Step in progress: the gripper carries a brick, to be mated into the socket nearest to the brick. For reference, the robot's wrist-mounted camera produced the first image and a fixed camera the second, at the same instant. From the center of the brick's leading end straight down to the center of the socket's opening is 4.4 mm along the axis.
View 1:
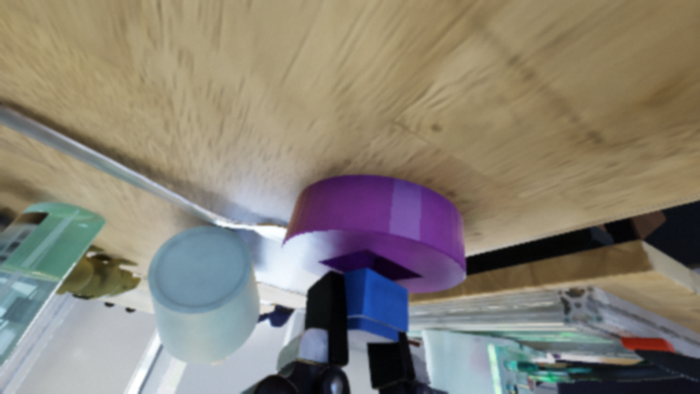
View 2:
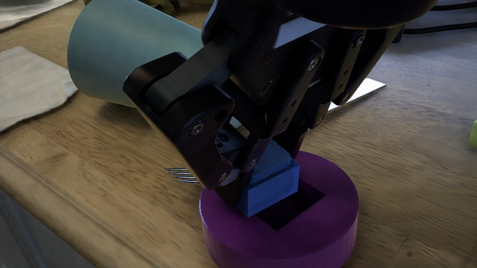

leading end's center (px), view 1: (363, 284)
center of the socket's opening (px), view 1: (369, 269)
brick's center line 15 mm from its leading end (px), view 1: (360, 316)
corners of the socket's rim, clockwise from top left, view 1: (317, 261), (366, 249), (425, 276), (370, 283)
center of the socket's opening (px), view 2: (277, 195)
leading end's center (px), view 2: (255, 186)
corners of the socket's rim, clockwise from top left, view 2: (229, 195), (277, 165), (326, 195), (277, 231)
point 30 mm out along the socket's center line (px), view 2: (275, 150)
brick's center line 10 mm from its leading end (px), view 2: (255, 172)
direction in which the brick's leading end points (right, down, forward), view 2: [0.02, 0.78, 0.63]
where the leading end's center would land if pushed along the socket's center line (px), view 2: (255, 192)
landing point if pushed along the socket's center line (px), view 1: (364, 275)

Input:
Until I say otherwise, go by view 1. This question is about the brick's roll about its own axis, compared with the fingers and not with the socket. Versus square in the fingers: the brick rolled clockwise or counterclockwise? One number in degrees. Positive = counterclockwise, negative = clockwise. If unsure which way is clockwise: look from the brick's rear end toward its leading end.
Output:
-9

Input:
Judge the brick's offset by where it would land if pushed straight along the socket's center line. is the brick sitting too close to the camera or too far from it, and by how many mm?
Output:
too far from the camera, 11.9 mm

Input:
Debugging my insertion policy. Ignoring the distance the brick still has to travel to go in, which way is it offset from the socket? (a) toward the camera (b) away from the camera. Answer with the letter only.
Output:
b

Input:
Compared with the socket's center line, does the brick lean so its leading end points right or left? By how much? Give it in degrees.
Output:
3 degrees left

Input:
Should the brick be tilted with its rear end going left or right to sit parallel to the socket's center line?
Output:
left

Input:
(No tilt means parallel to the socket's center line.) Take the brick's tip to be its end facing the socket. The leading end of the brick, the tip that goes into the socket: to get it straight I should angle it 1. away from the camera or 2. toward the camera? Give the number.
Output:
2

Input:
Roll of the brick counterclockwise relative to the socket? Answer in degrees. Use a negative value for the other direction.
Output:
-6
